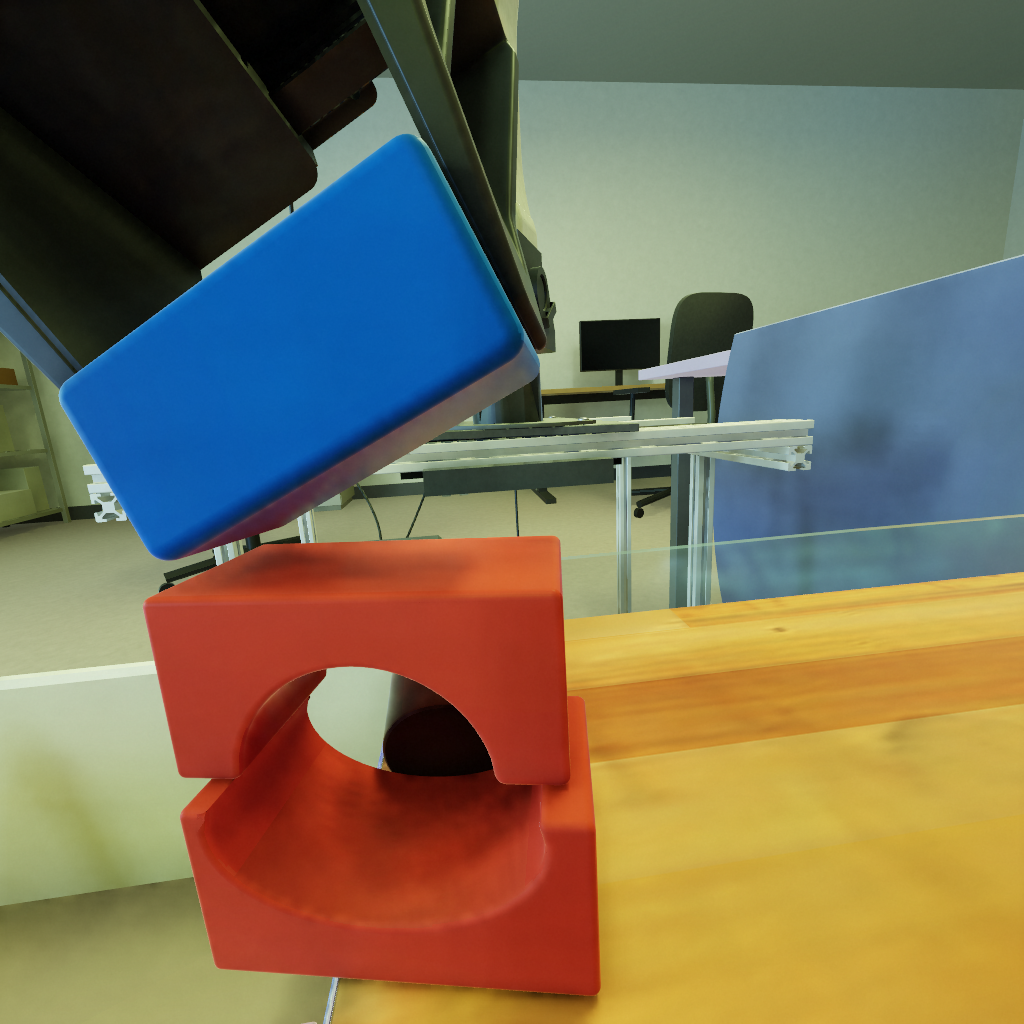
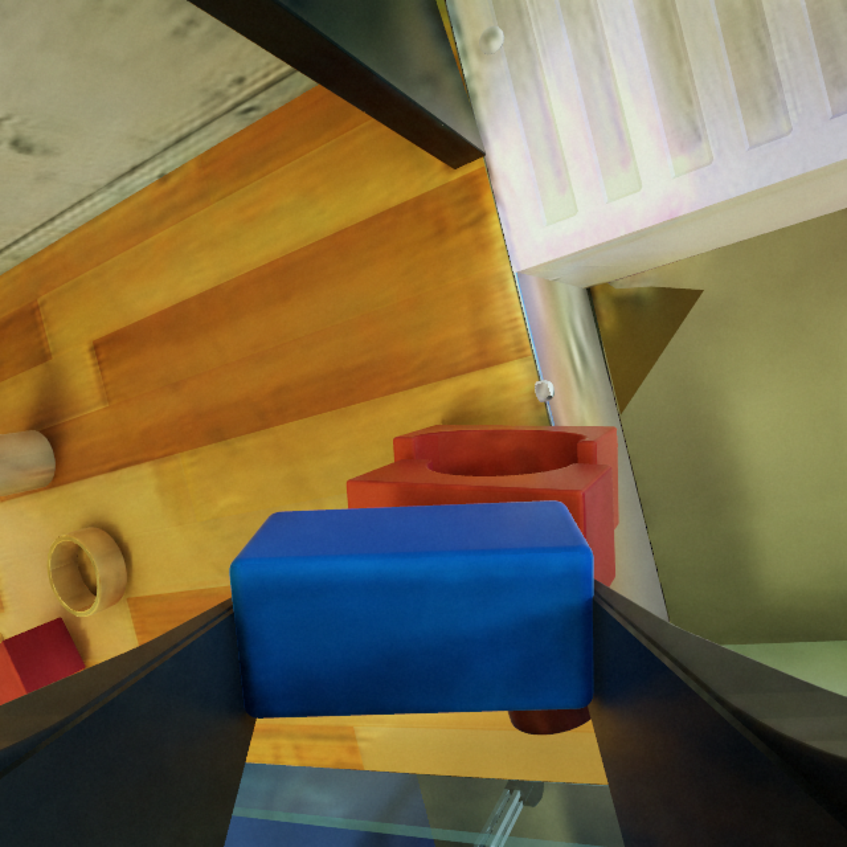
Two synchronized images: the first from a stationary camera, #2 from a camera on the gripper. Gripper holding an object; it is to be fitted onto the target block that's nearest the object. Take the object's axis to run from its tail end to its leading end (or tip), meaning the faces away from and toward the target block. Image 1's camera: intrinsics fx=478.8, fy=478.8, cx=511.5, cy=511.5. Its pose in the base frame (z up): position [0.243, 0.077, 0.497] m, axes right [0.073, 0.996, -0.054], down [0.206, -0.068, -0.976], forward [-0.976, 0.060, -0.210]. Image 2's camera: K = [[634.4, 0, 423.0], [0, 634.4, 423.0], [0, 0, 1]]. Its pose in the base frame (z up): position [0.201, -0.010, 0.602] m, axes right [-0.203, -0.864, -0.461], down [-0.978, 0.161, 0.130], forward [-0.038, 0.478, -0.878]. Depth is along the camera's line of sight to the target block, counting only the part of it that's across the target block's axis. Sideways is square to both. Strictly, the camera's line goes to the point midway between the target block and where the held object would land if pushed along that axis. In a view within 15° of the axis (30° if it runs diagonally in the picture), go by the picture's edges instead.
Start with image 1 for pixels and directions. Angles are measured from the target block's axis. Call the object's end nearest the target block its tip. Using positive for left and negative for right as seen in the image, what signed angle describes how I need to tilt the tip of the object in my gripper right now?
22.4°
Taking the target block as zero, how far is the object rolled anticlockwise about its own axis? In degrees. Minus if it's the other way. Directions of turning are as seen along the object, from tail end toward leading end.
-1.7
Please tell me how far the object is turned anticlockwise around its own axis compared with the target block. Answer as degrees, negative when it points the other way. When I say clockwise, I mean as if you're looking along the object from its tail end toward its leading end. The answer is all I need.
-1.7
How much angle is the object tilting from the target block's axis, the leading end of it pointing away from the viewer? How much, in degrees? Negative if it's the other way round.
-14.3
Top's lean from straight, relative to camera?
14.3° away from the camera.
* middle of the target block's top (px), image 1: [379, 561]
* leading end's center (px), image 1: [371, 462]
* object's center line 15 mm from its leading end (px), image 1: [322, 377]
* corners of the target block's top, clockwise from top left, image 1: [134, 599], [261, 541], [561, 532], [563, 592]
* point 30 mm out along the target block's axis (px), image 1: [357, 374]
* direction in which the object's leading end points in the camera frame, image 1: [0.48, 0.87, 0.08]
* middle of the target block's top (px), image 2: [455, 547]
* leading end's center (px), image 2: [419, 569]
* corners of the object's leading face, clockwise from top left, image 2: [271, 509], [563, 497], [564, 628], [283, 638]
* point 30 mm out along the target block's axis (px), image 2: [389, 595]
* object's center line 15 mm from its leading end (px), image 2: [417, 602]
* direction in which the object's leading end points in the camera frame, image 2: [0.02, -0.18, 0.98]
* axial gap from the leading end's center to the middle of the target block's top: 0.016 m
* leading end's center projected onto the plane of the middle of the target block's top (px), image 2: [452, 546]
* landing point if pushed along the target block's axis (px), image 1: [382, 561]
